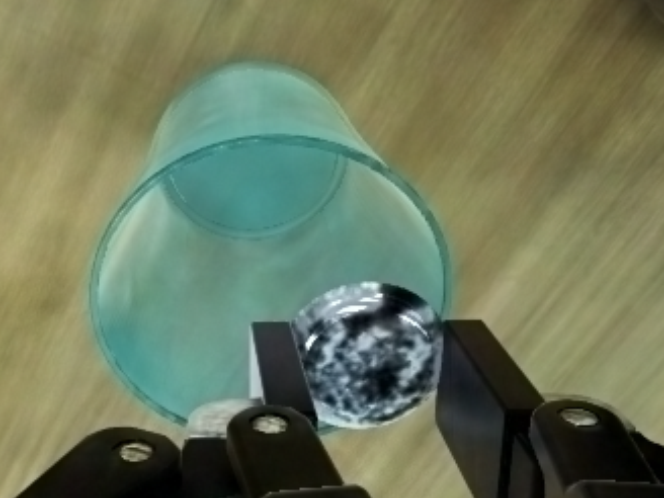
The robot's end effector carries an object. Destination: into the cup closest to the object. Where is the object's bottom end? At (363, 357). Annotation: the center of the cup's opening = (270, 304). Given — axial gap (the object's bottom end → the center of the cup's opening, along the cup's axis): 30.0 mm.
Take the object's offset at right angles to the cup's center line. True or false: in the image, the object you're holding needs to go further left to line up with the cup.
True
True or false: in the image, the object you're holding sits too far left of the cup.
False
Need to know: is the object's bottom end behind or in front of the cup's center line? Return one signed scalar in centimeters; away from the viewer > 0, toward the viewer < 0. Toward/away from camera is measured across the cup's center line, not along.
-0.46
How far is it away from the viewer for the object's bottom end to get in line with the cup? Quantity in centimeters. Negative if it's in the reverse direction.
0.46
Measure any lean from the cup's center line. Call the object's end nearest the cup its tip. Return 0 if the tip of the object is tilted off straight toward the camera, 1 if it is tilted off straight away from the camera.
1
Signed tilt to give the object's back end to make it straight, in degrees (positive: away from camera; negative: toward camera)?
+4°
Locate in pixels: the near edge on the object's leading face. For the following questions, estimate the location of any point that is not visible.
(351, 284)
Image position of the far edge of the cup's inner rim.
(298, 435)
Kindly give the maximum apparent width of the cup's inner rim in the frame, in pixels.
347 px
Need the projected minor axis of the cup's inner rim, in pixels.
290 px
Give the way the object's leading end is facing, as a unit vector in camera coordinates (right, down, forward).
[0.00, -0.42, 0.91]
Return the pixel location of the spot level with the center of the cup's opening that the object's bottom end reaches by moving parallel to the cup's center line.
(341, 273)
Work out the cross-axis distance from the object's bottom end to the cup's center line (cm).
1.68 cm
